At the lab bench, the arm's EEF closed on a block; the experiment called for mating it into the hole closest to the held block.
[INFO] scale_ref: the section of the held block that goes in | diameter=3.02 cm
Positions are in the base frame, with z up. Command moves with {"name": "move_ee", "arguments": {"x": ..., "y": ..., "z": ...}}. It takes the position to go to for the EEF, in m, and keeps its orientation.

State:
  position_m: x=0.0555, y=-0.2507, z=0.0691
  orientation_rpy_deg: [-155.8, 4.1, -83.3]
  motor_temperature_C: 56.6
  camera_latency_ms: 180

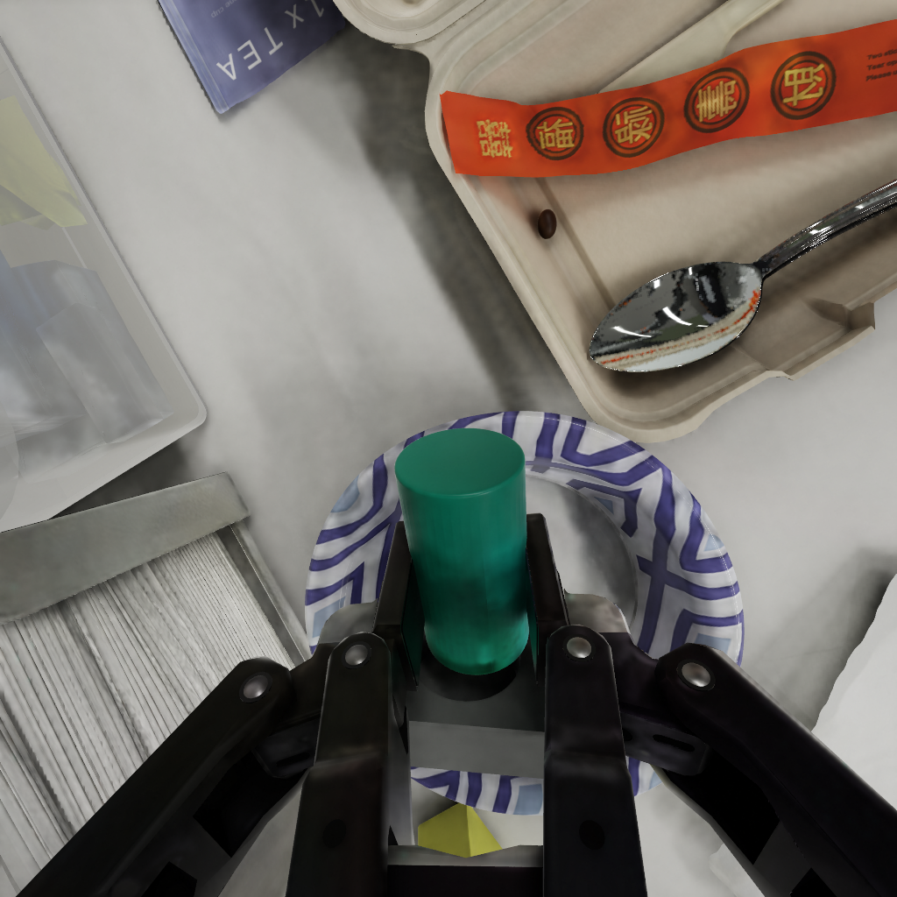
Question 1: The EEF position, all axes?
x=0.0555, y=-0.2507, z=0.0691
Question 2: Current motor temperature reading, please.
56.6 C
